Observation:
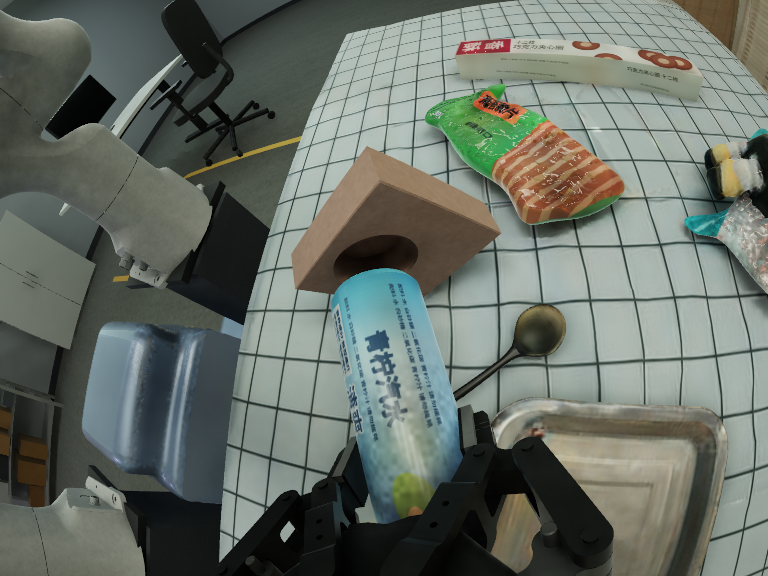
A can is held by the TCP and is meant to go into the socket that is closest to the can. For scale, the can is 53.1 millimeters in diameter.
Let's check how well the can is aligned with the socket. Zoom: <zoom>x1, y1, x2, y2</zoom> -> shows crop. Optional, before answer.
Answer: <zoom>220, 126, 670, 576</zoom>
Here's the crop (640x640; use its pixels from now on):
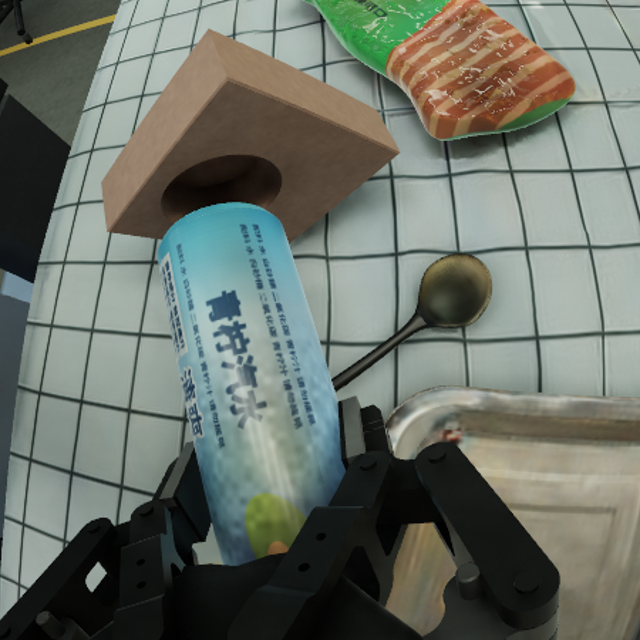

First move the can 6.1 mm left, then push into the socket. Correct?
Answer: No. That move goes the wrong way. Shift the can 6.1 mm right. Then slide it straight in.

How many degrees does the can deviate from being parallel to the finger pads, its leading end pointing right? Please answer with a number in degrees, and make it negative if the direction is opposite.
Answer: -0.6

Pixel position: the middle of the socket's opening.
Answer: (222, 195)

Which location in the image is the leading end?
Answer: (218, 234)

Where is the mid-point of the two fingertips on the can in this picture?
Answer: (277, 445)

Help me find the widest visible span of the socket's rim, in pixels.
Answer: 124

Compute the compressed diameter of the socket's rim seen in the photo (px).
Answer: 70

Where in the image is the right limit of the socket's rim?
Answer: (282, 179)

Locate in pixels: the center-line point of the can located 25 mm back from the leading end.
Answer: (231, 288)

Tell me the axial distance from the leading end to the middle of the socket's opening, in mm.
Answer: 18.1

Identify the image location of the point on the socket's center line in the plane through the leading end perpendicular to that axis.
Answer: (232, 230)

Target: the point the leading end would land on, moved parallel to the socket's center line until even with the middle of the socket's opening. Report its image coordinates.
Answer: (209, 199)

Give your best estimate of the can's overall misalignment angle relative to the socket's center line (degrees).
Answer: 1.0
